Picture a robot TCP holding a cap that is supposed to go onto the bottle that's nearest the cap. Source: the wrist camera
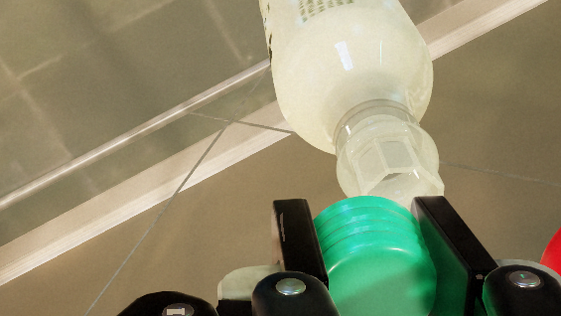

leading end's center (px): [361, 242]
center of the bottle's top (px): [402, 203]
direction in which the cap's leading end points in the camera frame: [-0.05, -0.48, 0.88]
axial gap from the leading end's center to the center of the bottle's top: 12.7 mm
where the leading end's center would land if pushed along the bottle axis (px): [351, 209]
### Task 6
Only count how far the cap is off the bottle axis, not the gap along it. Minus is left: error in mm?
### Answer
-11.3 mm
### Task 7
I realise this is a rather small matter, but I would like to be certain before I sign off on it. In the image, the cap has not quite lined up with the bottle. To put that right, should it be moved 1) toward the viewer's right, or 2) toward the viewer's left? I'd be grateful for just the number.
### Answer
1
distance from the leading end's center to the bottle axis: 11.6 mm
